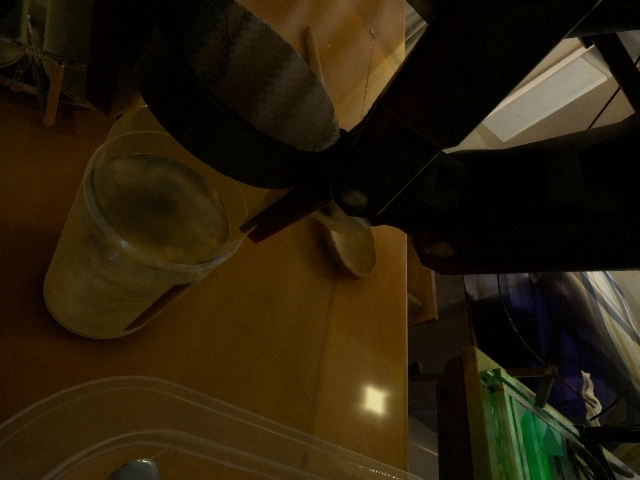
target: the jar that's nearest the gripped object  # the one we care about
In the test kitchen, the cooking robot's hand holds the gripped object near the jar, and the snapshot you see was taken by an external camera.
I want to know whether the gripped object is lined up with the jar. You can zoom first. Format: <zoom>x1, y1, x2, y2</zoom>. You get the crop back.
<zoom>80, 0, 390, 310</zoom>
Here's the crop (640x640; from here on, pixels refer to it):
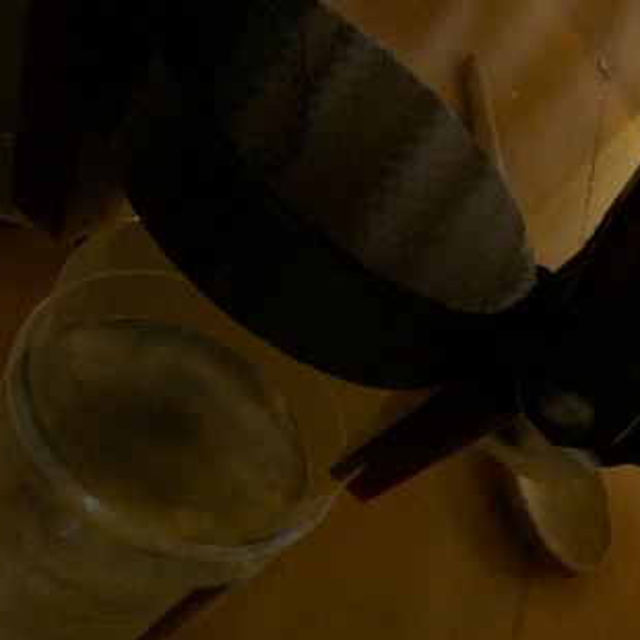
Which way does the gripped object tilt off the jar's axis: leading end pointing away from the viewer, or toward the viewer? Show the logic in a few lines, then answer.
If it were straight, the gripped object would be seen about 55° from end-on
It's seen about 59° from end-on
Its top leans 59 - 55 = 4° away from the viewer, so its leading end points toward the viewer
So: Toward
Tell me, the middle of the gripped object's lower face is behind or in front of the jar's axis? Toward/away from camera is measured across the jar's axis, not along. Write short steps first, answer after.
Leading end at (321, 227), jar at (243, 354)
Gap along the axis ≈ 15.1 mm
Pushed straight on, it lands at (264, 307)
Its miss has a component of 49.6 px away from the viewer
Scale that way ≈ 5.68 px/mm
Offset = 49.6 / 5.68 = 8.7 mm
So: Behind
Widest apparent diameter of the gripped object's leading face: 441 px
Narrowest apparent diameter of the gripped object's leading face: 215 px
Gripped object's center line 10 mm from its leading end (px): (369, 160)
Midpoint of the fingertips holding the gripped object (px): (244, 336)
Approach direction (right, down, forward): [-0.64, 0.42, 0.64]
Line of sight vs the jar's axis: 44°
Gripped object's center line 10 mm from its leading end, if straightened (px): (368, 163)
